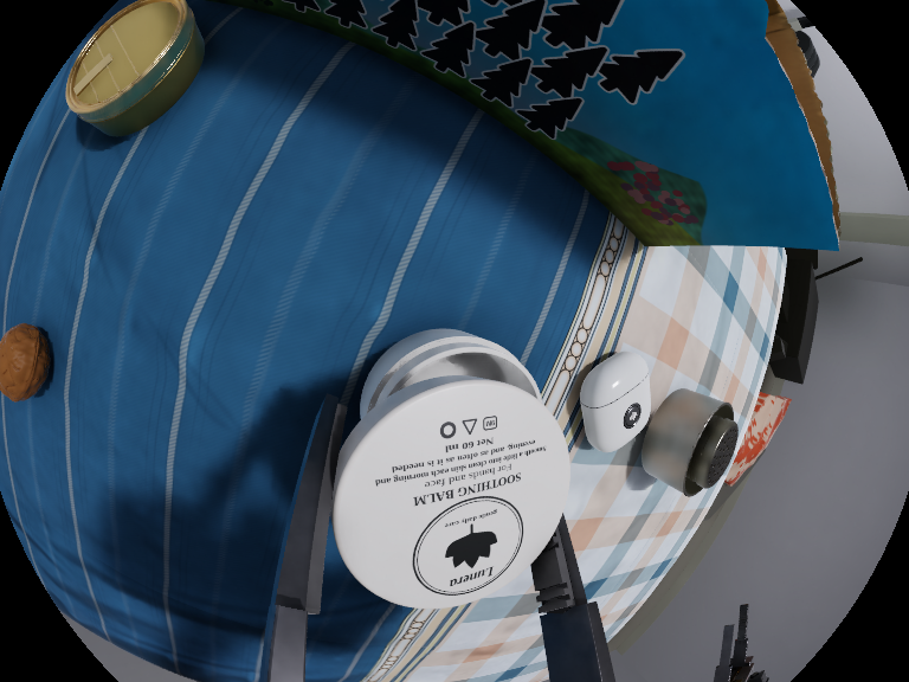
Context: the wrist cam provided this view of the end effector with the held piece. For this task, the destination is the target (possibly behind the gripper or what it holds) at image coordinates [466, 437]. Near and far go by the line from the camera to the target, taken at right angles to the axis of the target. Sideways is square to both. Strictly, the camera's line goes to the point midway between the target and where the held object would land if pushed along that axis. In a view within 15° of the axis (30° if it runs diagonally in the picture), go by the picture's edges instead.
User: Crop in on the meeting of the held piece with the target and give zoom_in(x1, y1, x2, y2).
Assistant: zoom_in(280, 250, 710, 680)
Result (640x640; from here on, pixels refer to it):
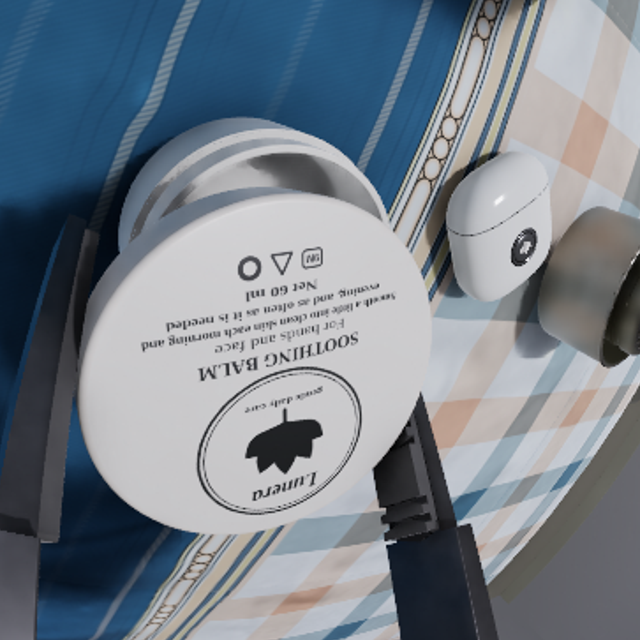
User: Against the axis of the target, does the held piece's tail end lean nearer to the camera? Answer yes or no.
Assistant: Yes
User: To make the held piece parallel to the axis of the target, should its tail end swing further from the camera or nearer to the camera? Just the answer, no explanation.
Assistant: Further
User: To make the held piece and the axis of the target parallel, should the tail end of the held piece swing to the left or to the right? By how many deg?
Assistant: Left, 9.0°
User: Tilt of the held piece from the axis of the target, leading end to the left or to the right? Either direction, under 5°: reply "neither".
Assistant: Left
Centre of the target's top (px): [277, 280]
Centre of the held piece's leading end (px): [256, 363]
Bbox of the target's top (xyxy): [139, 145, 392, 389]
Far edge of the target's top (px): [332, 360]
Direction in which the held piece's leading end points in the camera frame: [-0.41, 0.01, 0.91]
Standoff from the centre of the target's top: 22 mm
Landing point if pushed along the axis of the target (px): [223, 310]
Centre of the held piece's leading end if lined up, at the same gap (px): [319, 326]
